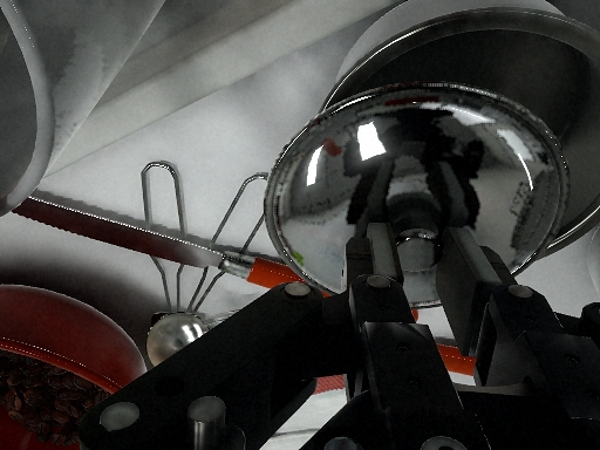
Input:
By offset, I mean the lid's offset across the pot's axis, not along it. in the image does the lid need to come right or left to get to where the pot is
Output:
right

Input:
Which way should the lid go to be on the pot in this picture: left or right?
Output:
right

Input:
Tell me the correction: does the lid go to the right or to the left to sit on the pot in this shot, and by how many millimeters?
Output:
To the right, 19.3 millimeters

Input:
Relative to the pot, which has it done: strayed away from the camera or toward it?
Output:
away
